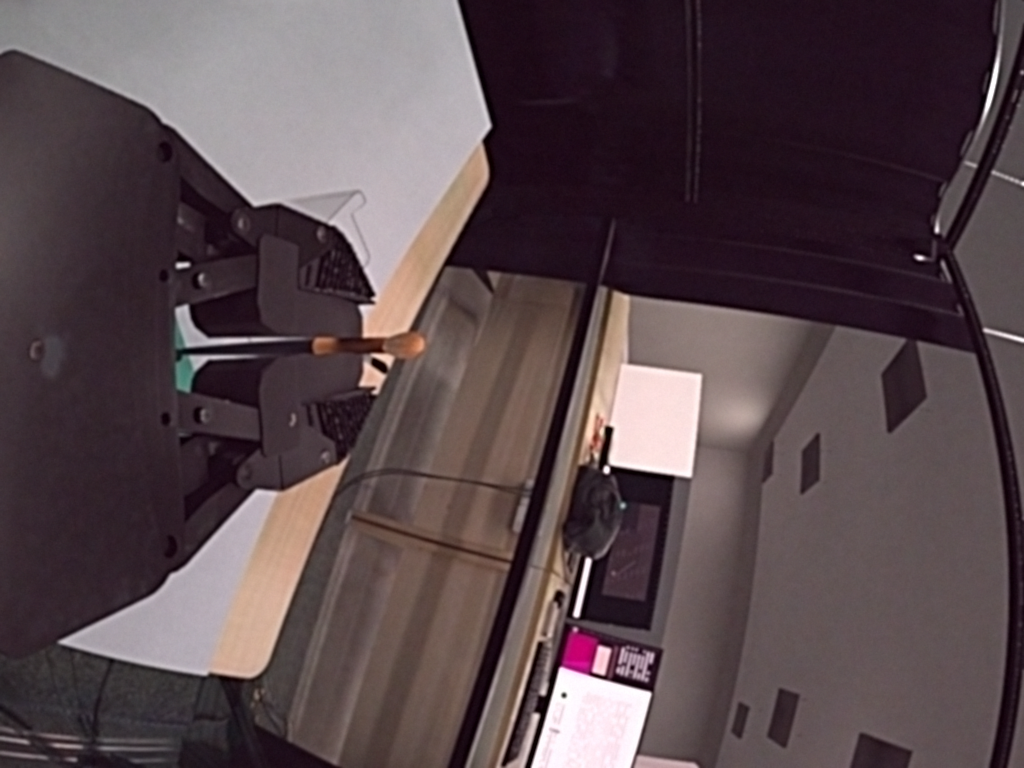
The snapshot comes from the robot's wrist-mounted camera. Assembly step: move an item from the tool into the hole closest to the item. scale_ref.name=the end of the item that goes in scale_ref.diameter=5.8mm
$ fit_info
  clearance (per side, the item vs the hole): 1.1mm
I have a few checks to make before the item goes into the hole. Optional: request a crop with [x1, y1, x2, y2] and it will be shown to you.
[140, 330, 240, 430]
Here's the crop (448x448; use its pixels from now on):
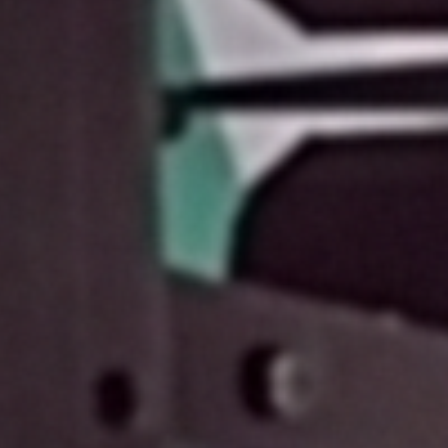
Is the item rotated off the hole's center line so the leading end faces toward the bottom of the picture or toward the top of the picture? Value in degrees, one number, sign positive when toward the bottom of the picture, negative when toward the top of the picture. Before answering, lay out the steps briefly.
Leading end at [185, 97]
50 mm back along its center line: [416, 87]
If it were straight, that would be at [410, 137]
The difference has a component of 50.0 px toward the top of the picture
At about 9.01 px/mm, that's 50.0 / 9.01 = 5.5 mm
Its rear end leans asin(5.5 / 50) = 6° that way, so its leading end points toward the bottom of the picture
Final answer: 6
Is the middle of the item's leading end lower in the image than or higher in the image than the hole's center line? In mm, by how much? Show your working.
Leading end at [185, 97], hole at [167, 114]
Gap along the axis ≈ 5.0 mm
Pushed straight in, it lands at [166, 93]
Its miss has a component of 19.8 px toward the top of the picture
Scale that way ≈ 7.83 px/mm
Offset = 19.8 / 7.83 = 2.5 mm
Final answer: 2.5 mm higher
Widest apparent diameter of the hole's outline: 63 px
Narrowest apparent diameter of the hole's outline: 49 px
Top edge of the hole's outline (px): [172, 82]
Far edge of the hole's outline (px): [191, 118]
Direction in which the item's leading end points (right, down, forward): [-0.95, -0.02, 0.30]
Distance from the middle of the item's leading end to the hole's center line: 2.6 mm
